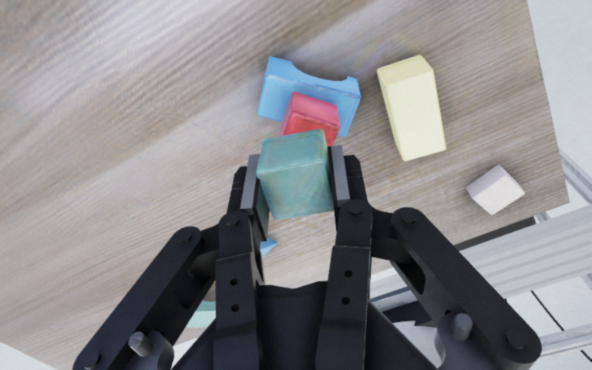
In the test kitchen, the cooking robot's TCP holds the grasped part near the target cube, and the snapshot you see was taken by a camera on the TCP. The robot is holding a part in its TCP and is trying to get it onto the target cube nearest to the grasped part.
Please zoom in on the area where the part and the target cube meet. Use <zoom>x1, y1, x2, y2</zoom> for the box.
<zoom>190, 50, 380, 240</zoom>
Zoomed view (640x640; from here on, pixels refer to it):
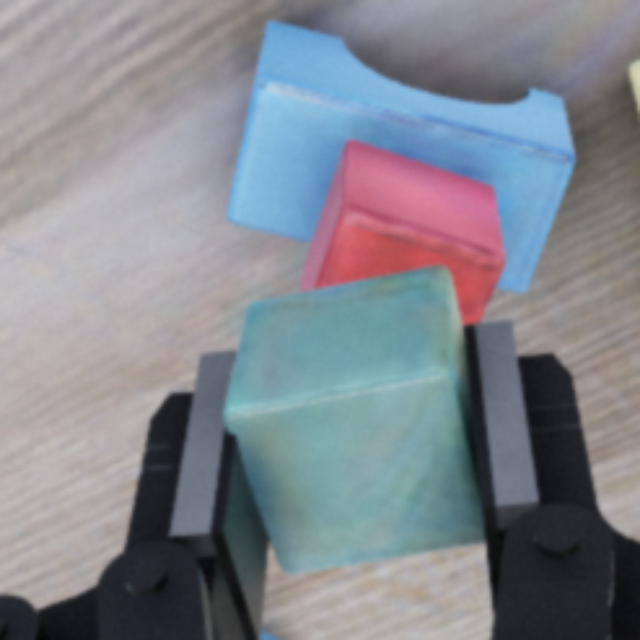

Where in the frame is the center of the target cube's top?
[397, 308]

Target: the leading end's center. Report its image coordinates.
[368, 364]

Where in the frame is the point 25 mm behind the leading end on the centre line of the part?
[365, 465]

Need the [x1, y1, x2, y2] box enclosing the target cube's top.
[290, 209, 510, 396]

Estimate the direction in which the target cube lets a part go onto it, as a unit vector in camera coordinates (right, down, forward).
[0.01, -0.61, 0.79]

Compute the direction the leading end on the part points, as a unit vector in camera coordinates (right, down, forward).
[0.03, -0.60, 0.80]

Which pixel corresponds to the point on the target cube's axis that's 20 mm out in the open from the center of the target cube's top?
[399, 373]

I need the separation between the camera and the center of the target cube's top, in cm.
21.2 cm

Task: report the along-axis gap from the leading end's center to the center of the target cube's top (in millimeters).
26.5 mm

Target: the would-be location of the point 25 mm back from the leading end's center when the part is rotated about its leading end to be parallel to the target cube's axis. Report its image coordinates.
[368, 466]

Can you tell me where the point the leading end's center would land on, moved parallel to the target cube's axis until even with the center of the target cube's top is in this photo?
[368, 277]

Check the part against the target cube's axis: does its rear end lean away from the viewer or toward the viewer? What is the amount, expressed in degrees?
0°

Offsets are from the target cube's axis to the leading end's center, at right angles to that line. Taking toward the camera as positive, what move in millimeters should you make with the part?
-6.1 mm

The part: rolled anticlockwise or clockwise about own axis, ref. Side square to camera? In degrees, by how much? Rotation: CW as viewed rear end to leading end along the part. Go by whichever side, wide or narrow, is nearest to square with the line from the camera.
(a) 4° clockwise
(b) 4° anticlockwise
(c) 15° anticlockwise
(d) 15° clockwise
c

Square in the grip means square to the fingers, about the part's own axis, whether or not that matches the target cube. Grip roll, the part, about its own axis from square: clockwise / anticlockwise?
Anticlockwise

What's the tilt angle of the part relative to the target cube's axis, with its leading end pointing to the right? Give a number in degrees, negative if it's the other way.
1

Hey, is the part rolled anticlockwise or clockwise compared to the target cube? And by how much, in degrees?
Anticlockwise, 33°
